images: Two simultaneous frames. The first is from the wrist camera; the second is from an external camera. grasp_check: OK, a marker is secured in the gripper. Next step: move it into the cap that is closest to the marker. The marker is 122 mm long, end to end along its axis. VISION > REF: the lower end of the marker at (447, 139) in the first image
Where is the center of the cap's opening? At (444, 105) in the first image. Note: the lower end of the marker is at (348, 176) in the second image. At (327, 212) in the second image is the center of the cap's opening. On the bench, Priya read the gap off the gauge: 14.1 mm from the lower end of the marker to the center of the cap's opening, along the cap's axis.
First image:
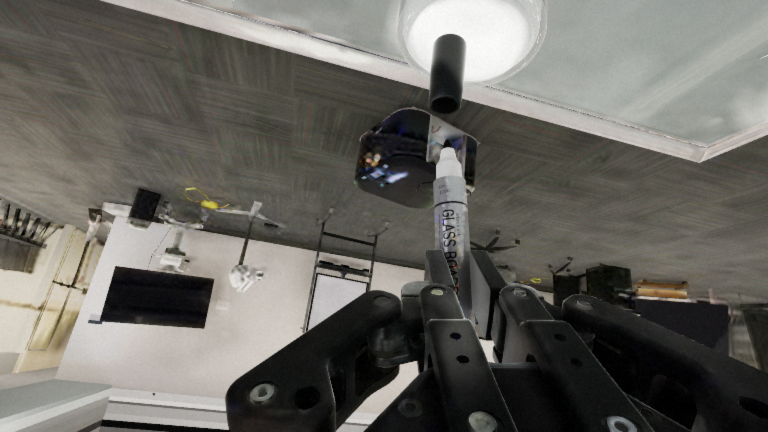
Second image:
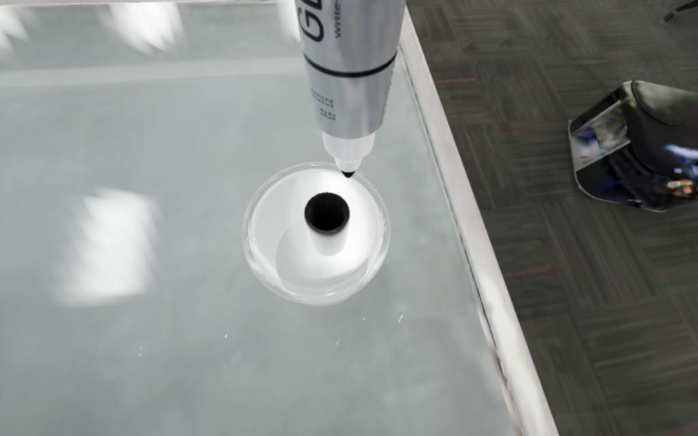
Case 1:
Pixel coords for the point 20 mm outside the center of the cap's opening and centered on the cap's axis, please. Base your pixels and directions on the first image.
(441, 140)
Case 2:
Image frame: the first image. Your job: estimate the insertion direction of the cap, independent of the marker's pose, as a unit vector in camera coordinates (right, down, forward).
[0.12, -0.94, 0.32]
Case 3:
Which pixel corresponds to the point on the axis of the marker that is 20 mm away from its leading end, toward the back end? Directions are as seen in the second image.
(348, 126)
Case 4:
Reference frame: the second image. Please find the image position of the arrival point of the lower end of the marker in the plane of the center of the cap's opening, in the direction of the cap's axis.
(345, 195)
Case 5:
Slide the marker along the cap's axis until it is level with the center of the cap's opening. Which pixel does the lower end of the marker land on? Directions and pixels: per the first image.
(448, 116)
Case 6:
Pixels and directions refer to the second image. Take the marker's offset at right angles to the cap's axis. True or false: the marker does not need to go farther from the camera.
True
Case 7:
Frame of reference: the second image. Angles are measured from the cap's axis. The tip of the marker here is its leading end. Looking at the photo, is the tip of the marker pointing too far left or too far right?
It's pointing too far right.
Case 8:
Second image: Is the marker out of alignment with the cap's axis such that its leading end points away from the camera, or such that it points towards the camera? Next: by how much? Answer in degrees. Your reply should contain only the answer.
5° towards
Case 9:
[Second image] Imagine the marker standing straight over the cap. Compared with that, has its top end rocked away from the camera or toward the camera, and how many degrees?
Away from the camera, 5 degrees.
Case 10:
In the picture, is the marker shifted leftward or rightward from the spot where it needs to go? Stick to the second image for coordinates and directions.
It's shifted rightward.
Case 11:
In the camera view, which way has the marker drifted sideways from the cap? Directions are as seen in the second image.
To the right
